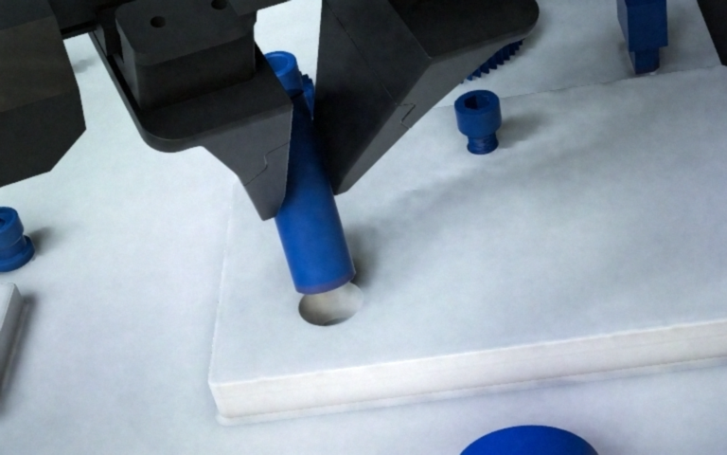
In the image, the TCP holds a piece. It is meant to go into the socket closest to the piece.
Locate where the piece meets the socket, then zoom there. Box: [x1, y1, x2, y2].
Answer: [200, 100, 450, 350]
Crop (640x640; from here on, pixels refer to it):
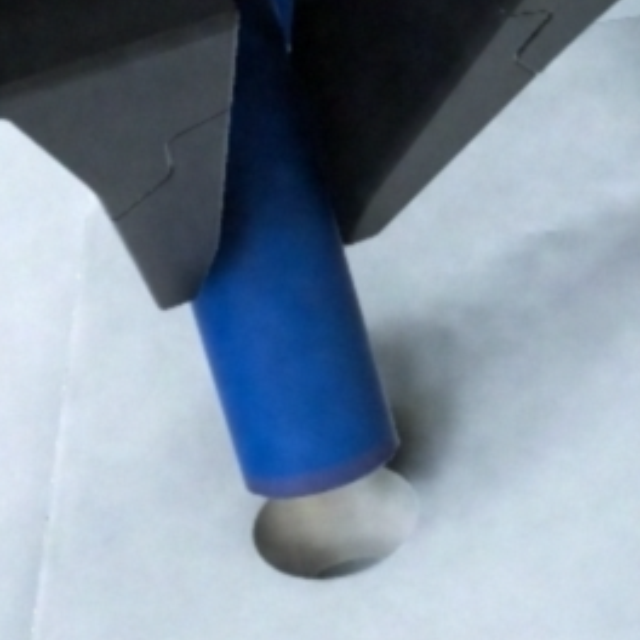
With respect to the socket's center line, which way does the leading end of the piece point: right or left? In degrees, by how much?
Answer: Right, 1 degree
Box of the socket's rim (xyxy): [253, 462, 416, 577]
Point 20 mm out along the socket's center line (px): (294, 371)
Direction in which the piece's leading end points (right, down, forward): [0.26, 0.92, 0.28]
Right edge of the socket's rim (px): (415, 496)
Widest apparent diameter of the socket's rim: 166 px
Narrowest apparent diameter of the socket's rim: 110 px
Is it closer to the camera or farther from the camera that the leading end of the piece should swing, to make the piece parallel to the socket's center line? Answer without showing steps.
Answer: Farther
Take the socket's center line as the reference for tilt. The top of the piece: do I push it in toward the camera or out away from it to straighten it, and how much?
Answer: In toward the camera, 23 degrees
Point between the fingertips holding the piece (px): (238, 253)
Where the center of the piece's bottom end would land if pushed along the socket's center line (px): (337, 519)
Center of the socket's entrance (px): (334, 518)
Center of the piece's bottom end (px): (323, 467)
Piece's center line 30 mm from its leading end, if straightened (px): (259, 235)
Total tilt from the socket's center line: 23 degrees
